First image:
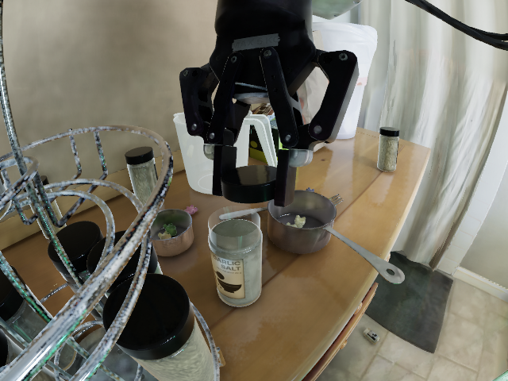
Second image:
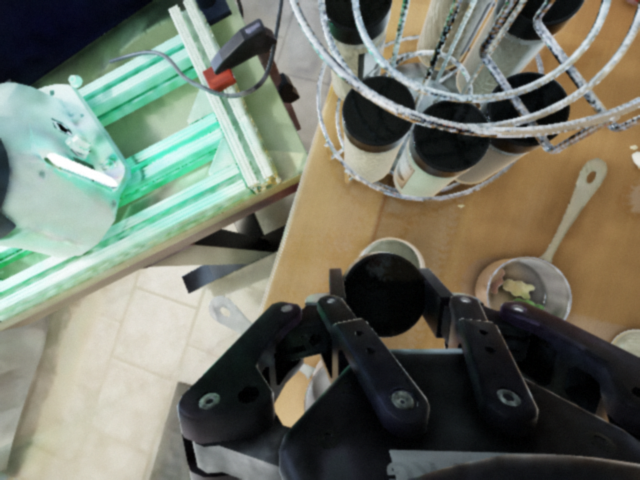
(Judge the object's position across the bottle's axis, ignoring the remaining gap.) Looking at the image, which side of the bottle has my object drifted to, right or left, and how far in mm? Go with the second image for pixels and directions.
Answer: Left, 10.9 mm
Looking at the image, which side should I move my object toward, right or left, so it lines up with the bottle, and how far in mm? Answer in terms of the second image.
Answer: Right, 10.9 mm
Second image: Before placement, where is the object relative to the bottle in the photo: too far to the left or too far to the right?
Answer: It's too far to the left.
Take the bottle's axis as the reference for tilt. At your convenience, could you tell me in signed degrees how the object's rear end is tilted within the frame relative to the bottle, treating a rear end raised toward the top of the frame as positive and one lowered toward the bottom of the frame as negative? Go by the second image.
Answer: -3.9°
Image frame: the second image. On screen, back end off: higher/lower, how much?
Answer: Lower, 3.9°
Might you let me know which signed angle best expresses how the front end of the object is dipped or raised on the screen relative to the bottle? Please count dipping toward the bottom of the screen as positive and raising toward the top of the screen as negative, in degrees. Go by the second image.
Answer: -3.9°
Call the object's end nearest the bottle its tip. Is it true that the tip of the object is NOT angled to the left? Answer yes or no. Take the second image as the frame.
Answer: no
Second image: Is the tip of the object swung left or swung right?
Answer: It's swung left.
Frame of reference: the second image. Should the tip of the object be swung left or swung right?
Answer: It should be swung right.
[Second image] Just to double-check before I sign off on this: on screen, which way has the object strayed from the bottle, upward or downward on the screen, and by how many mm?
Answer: Downward, 11.4 mm
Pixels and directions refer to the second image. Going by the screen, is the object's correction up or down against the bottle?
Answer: The correction is up on the screen.
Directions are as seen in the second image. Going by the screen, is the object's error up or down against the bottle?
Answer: The error is down on the screen.
